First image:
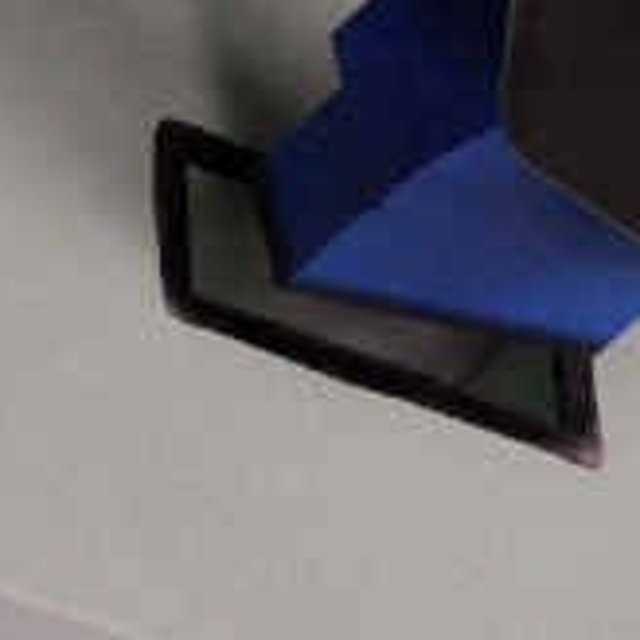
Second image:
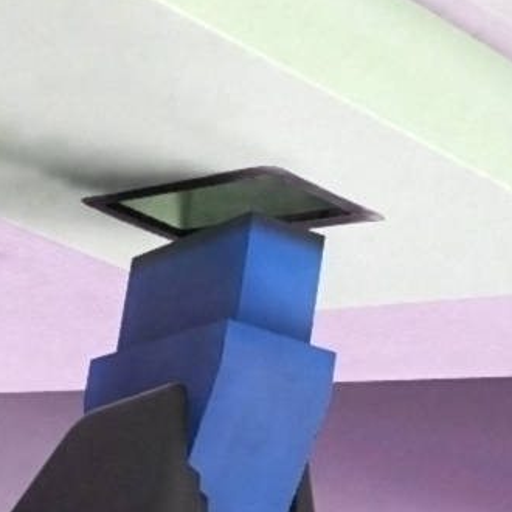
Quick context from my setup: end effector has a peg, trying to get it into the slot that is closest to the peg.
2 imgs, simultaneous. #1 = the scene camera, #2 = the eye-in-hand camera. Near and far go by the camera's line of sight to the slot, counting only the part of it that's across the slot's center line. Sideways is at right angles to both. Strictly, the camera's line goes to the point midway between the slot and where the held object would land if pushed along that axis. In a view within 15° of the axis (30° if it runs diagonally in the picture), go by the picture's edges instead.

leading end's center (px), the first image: [422, 264]
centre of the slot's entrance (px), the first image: [376, 290]
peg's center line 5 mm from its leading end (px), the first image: [487, 205]
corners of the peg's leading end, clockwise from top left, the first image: [247, 169], [566, 238], [595, 357], [276, 290]
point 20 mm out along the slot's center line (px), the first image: [619, 45]
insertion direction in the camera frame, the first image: [-0.52, 0.52, 0.68]
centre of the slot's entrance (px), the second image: [223, 209]
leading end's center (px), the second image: [224, 247]
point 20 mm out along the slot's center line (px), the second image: [173, 461]
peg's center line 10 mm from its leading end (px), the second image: [204, 372]
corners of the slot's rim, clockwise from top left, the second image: [100, 204], [274, 175], [356, 214], [180, 238]
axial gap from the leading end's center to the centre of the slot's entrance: 3.0 mm
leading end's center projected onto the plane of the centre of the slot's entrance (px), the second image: [231, 210]
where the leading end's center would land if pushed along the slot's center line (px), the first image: [387, 300]
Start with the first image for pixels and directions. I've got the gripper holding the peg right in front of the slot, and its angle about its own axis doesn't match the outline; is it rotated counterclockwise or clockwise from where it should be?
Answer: It's rotated 11° counterclockwise from where it should be.
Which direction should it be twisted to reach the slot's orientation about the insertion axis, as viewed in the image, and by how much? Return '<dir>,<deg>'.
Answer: clockwise,11
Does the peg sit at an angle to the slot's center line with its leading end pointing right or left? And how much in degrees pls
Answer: 3° left
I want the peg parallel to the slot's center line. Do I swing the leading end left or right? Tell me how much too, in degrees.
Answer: 3° right
